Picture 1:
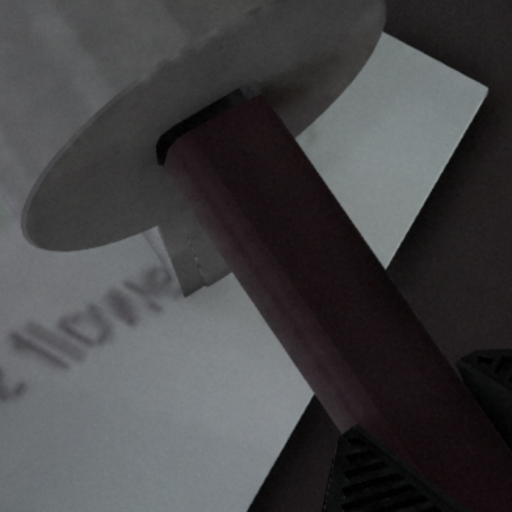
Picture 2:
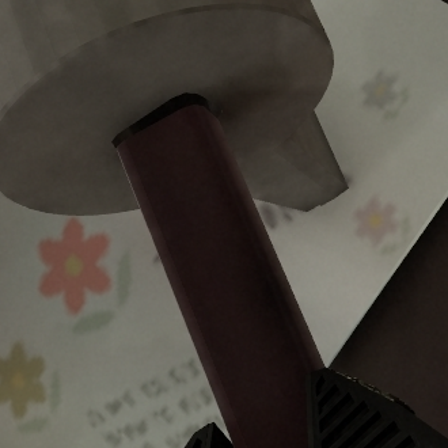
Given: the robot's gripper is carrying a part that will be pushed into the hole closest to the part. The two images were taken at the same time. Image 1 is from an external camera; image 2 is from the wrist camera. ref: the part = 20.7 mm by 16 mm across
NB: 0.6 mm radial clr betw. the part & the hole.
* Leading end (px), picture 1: (214, 133)
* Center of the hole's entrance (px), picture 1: (209, 123)
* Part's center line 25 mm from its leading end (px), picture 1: (291, 246)
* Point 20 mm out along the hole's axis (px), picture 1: (269, 212)
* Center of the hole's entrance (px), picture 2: (167, 127)
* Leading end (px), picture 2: (168, 136)
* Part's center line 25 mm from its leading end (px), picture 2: (211, 240)
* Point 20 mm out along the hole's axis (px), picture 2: (199, 208)
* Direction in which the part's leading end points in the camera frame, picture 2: [-0.38, -0.89, 0.25]
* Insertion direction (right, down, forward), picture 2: [-0.37, -0.89, 0.28]
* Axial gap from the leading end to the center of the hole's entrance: 2.3 mm
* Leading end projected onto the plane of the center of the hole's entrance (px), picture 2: (165, 127)
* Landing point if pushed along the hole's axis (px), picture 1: (207, 123)

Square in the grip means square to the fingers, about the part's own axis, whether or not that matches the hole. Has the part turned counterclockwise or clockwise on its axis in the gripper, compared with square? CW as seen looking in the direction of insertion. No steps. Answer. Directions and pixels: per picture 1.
Clockwise

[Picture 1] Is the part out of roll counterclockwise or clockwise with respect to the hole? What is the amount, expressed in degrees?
9 degrees clockwise

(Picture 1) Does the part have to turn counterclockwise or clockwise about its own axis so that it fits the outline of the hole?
Counterclockwise

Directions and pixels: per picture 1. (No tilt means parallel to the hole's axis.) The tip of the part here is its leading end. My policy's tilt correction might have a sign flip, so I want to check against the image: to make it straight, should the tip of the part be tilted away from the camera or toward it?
The tip should be tilted away from the camera.

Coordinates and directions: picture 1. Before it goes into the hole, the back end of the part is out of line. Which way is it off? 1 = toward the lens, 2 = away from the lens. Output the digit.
2
